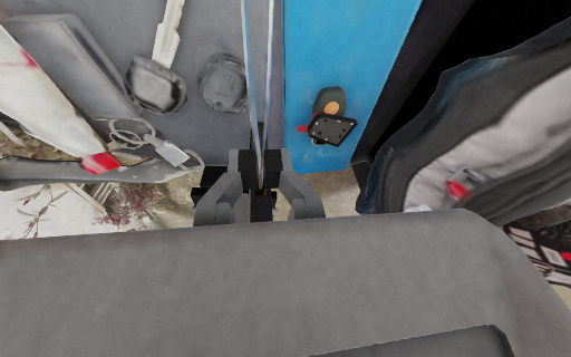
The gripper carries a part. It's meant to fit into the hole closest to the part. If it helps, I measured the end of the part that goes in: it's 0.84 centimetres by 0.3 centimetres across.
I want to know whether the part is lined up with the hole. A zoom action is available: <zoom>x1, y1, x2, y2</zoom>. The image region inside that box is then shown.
<zoom>190, 140, 310, 260</zoom>
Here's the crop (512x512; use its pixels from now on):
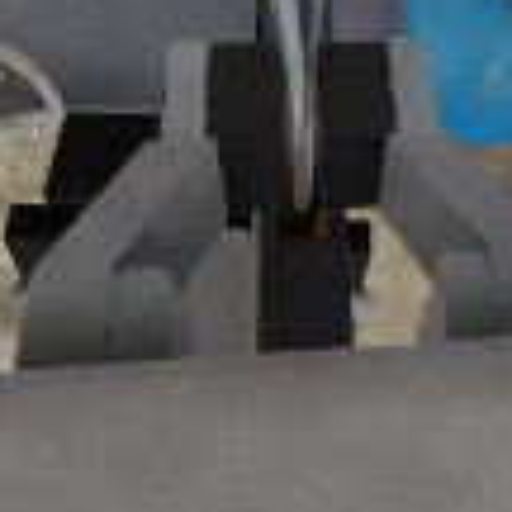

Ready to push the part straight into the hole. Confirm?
Not yet. Swing the part's back end 5° right and 5° to the far side, pivoting on its leading end. Roll it 10° counterclockwise, as seen from its back end. Then guide it straight in.

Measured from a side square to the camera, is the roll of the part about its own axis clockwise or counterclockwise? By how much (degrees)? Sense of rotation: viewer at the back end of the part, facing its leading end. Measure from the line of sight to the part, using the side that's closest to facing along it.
Can't tell exactly from this view: probably between 19° clockwise and 9° counterclockwise. I'd look again from closer, or from another side.

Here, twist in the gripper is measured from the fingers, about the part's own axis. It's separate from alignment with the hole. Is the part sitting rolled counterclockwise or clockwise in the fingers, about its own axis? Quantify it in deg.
Hard to tell from this view: probably between 15° clockwise and 14° counterclockwise. A closer look or another angle would help.

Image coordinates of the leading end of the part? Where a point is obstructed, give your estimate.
(304, 198)

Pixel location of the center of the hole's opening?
(303, 202)

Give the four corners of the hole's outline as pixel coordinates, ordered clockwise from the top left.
(278, 170), (325, 171), (329, 237), (278, 236)

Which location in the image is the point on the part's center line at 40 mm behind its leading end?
(301, 44)

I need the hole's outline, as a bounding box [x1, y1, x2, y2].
[278, 170, 329, 237]

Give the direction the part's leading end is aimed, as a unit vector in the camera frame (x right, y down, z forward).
[-0.10, 0.54, 0.84]

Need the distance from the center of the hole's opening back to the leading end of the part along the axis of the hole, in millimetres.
2 mm

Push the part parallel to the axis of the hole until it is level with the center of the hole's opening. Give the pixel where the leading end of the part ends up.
(303, 203)
